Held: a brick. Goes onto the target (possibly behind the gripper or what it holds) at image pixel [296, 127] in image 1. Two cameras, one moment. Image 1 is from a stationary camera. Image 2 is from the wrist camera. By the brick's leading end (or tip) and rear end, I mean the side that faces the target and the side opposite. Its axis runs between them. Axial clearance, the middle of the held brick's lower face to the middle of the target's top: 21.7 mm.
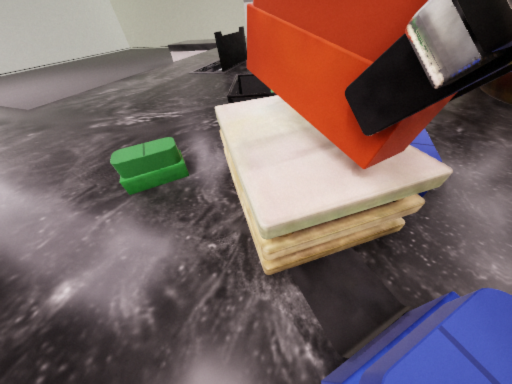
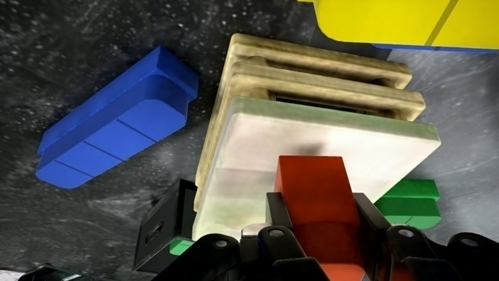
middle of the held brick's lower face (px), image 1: (308, 101)
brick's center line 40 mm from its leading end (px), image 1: (330, 22)
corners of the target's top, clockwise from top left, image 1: (213, 105), (310, 89), (458, 170), (260, 229)
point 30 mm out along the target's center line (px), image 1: (300, 85)
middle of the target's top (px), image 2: (290, 202)
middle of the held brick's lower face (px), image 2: (294, 229)
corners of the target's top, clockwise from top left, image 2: (232, 112), (446, 142), (321, 249), (190, 241)
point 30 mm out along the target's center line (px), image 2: (295, 248)
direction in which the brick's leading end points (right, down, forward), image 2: [-0.02, -0.68, 0.73]
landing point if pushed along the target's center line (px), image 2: (290, 197)
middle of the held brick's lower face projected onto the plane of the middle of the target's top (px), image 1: (304, 131)

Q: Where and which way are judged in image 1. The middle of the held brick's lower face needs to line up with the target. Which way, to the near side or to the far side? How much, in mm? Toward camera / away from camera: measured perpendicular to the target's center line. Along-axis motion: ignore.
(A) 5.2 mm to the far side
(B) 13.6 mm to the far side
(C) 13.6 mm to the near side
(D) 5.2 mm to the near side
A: A

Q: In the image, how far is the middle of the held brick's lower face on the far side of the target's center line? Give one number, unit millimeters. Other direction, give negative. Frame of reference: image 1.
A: -5.2

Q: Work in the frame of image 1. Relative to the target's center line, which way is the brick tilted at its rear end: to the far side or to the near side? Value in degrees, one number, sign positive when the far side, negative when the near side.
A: -8

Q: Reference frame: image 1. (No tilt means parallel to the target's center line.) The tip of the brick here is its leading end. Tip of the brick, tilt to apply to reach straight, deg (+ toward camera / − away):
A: 8°

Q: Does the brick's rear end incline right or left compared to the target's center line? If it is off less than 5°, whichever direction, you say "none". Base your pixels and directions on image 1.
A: right

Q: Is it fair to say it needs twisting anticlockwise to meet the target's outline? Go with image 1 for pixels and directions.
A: No

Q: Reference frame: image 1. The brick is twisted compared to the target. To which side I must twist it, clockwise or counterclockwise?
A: Clockwise

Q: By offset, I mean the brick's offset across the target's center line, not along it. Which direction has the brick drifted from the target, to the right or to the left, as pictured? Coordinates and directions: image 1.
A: It has drifted to the right.

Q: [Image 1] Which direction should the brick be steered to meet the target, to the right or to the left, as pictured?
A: It should be steered to the left.

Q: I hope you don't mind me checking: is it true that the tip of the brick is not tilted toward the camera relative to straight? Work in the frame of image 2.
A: Yes

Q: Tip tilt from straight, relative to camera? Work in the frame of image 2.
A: 11° away from the camera.
